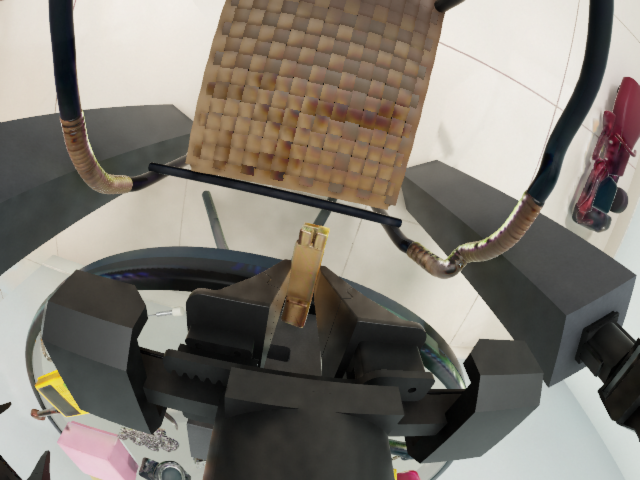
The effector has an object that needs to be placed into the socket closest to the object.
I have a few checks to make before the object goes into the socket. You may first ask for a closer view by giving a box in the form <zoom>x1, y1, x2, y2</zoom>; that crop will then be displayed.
<zoom>210, 200, 380, 370</zoom>
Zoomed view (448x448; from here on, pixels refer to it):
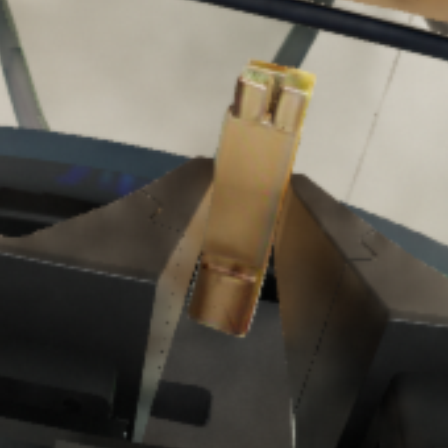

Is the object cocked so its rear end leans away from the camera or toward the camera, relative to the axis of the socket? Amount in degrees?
toward, 5 degrees

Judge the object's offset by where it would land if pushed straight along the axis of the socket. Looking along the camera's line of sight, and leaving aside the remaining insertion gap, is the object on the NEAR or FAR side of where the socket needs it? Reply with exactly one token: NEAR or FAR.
NEAR

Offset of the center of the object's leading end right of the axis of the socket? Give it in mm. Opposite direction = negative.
5.8

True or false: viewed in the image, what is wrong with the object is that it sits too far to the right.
True

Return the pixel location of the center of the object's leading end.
[219, 318]

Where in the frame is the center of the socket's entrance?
[176, 402]

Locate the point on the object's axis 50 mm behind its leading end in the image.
[262, 136]

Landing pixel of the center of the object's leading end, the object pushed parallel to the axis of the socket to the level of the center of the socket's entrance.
[197, 411]

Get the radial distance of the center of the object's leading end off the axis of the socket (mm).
6.0 mm
